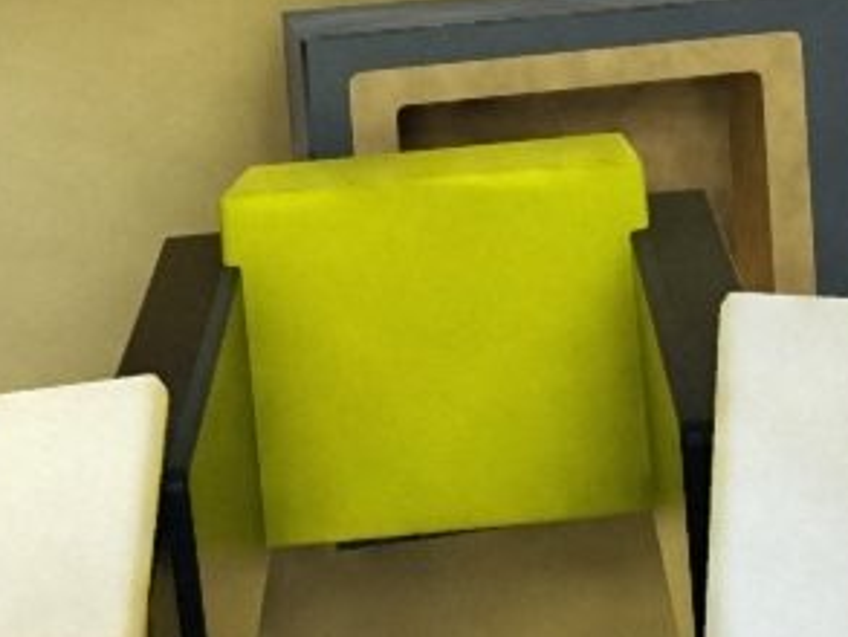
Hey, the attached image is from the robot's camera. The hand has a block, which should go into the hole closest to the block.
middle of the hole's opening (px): x=592, y=241
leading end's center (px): x=449, y=306
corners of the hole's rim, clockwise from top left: x=395, y=105, x=761, y=69, x=780, y=371, x=417, y=418
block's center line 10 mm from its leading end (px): x=447, y=332
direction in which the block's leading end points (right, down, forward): [0.00, 0.02, 1.00]
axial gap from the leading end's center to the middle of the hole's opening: 4.0 mm
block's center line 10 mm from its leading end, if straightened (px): x=470, y=340
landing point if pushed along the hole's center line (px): x=441, y=293
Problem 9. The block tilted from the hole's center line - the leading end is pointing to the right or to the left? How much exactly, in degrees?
10 degrees right
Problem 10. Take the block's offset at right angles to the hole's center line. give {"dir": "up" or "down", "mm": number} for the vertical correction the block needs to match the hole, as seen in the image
{"dir": "up", "mm": 3.9}
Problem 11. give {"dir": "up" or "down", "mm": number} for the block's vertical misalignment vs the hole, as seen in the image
{"dir": "down", "mm": 3.9}
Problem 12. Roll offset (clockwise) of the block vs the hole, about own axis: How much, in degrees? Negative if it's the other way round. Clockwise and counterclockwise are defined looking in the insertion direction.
-1
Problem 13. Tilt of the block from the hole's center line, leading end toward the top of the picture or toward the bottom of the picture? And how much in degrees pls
4 degrees down
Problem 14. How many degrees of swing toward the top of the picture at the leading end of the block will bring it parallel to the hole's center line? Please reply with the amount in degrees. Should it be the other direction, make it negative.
4
